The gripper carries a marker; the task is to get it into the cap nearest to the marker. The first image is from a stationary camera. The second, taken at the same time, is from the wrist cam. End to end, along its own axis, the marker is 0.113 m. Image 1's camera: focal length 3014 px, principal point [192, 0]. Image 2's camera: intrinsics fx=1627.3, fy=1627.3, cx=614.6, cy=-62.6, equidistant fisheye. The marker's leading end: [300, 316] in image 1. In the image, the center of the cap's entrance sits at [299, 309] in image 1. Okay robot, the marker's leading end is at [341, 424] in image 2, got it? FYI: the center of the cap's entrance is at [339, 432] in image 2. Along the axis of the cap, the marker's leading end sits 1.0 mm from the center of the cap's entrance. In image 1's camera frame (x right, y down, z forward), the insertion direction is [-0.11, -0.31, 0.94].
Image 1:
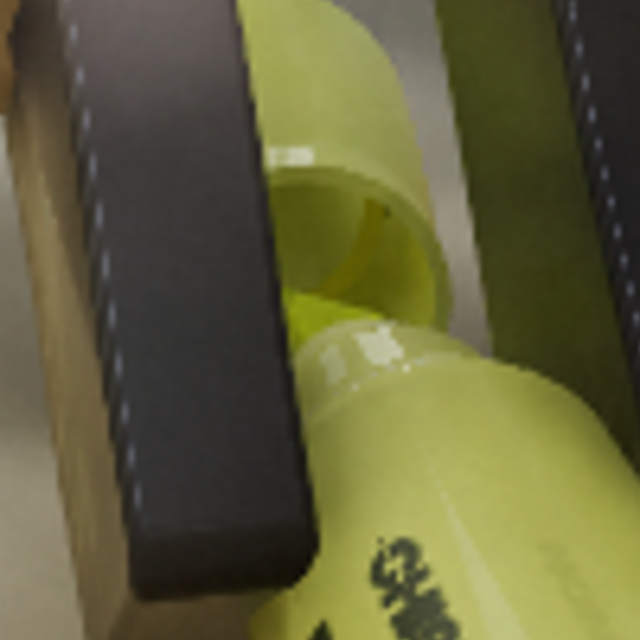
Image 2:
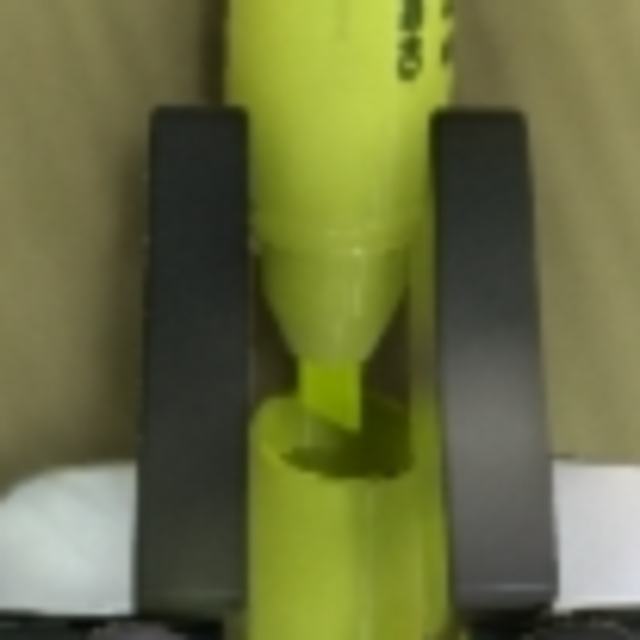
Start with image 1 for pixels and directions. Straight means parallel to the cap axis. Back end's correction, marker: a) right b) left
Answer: b

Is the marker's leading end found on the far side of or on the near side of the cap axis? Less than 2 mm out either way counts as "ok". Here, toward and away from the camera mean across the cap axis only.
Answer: ok

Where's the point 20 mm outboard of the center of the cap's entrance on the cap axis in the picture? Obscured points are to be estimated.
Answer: [370, 507]

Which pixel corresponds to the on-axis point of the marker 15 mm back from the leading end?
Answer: [373, 463]

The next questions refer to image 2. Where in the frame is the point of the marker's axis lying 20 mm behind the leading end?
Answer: [346, 210]

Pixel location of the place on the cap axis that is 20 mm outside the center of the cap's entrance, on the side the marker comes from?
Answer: [360, 222]

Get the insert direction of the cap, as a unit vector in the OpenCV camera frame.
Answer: [-0.15, 0.95, 0.27]

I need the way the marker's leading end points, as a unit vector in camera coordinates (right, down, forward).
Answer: [-0.09, 0.96, 0.27]

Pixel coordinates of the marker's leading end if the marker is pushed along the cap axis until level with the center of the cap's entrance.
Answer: [340, 433]

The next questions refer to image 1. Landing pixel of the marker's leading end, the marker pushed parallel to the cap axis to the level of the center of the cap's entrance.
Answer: [297, 308]

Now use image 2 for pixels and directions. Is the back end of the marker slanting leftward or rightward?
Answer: It slants leftward.

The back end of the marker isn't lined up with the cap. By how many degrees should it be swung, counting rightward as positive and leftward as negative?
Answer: +3.6°
